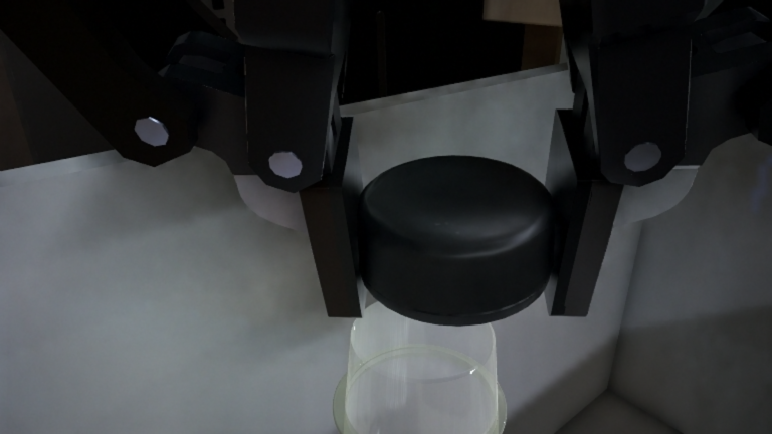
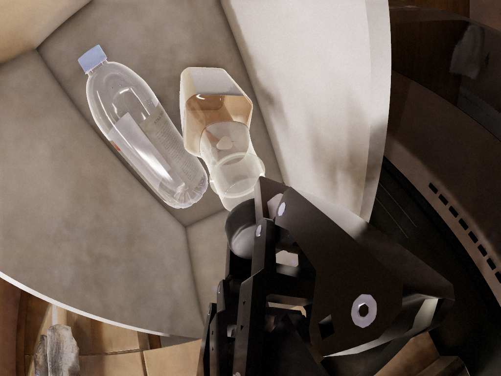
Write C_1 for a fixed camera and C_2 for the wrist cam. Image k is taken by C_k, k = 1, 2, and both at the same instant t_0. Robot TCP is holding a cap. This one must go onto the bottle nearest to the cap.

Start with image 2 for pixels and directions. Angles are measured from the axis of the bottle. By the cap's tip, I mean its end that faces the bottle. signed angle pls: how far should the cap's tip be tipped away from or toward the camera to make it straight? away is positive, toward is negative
-6°

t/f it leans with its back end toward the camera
true

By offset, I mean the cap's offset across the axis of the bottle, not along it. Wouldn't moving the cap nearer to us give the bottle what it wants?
Yes

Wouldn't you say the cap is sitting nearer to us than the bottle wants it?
No

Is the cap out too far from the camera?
Yes

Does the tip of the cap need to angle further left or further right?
Further left

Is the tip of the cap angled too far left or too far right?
Too far right
